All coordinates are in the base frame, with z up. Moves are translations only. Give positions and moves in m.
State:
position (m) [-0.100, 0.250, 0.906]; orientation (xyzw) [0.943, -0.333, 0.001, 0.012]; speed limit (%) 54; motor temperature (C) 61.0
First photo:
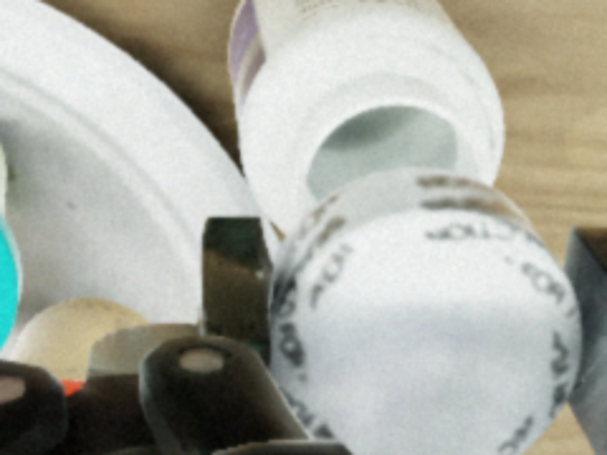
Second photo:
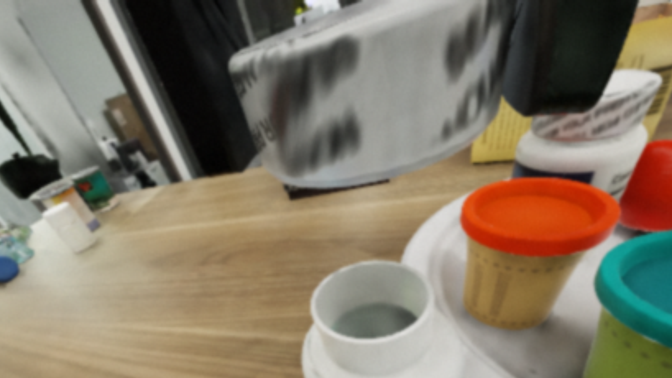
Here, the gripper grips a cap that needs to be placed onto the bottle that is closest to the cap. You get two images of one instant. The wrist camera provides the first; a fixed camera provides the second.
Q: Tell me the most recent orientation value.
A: [0.943, -0.333, 0.001, 0.012]
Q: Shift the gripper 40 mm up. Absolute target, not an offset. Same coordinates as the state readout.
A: [-0.100, 0.250, 0.946]
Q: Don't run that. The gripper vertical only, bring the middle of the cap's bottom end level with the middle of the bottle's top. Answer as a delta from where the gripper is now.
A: [0.000, 0.000, -0.038]
